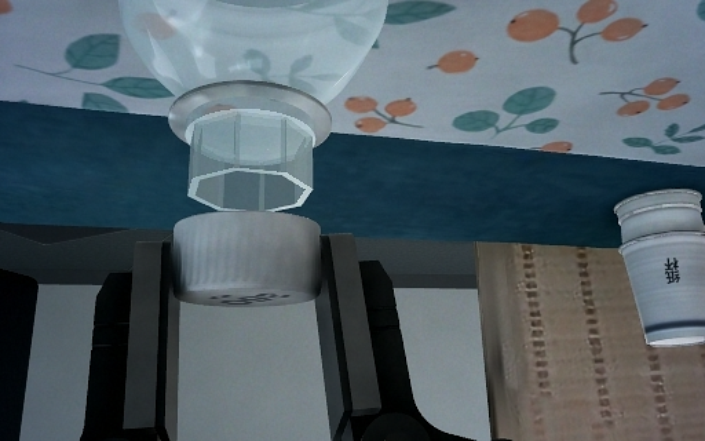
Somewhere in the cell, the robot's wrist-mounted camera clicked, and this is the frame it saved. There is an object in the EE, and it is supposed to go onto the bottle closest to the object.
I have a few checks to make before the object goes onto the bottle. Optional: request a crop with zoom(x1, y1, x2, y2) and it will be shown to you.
zoom(140, 110, 370, 340)
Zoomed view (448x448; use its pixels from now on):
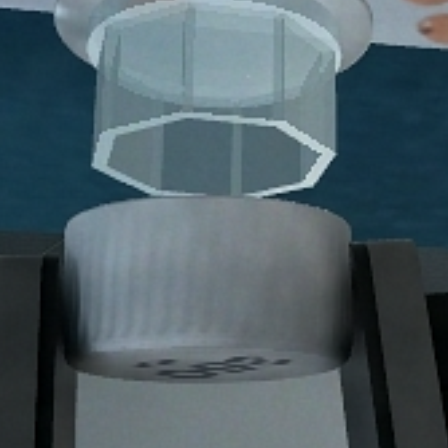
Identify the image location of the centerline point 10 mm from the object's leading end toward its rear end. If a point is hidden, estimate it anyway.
[209, 323]
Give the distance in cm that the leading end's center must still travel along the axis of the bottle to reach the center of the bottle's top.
0.4 cm
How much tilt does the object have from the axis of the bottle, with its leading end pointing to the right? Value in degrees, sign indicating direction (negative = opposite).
-1
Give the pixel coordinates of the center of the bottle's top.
[213, 160]
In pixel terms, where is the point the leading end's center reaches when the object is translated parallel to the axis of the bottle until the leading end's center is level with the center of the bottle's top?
[211, 194]
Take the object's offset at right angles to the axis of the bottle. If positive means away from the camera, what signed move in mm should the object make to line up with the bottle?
-10 mm
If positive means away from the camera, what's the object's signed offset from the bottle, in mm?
+10 mm
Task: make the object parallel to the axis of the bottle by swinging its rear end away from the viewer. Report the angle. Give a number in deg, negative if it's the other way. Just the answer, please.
-5
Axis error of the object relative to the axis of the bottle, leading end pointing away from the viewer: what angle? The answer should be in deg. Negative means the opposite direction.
-5
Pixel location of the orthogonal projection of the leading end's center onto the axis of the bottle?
[212, 197]
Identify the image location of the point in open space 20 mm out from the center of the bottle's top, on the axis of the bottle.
[208, 357]
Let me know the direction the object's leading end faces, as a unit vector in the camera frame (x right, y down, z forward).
[-0.03, -0.97, 0.24]
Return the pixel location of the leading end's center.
[210, 230]
